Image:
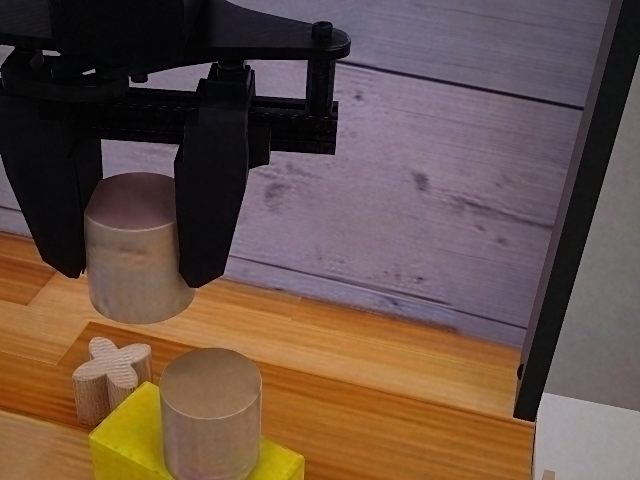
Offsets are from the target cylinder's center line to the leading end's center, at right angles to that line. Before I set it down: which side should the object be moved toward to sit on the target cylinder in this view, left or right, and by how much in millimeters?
Right, 17.6 millimeters
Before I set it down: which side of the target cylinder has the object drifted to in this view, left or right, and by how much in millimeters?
Left, 17.6 millimeters
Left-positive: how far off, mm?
17.6 mm
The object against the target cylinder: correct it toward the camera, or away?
toward the camera
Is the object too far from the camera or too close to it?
Too far from the camera, by 16.3 mm.
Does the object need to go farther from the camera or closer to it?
Closer to the camera, by 16.3 mm.
